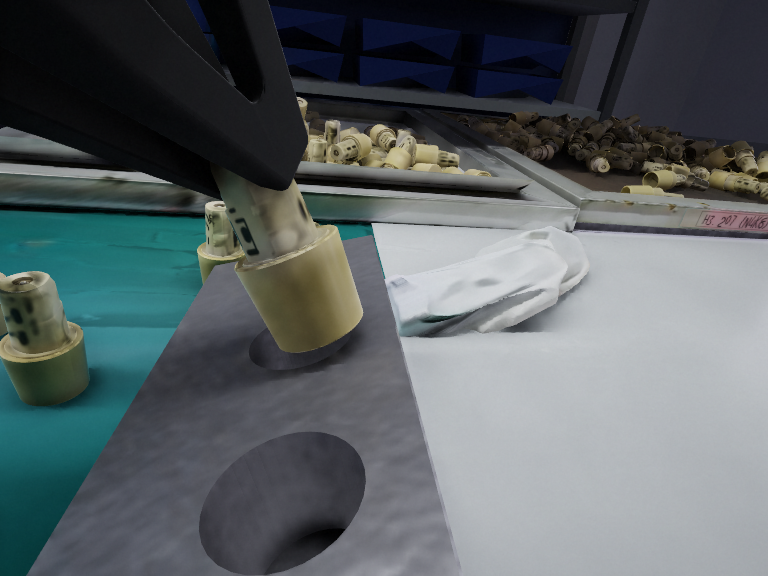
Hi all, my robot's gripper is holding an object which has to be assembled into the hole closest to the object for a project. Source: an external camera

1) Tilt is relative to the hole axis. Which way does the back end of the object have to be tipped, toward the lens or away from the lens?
Toward the lens
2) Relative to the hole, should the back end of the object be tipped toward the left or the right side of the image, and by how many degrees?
Toward the right side, 8 degrees
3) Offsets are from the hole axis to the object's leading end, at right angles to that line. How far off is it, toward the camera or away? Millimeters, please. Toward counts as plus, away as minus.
+5.8 mm
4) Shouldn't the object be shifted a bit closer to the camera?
No
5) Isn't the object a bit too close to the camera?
Yes
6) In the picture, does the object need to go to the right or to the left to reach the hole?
It needs to go to the left.
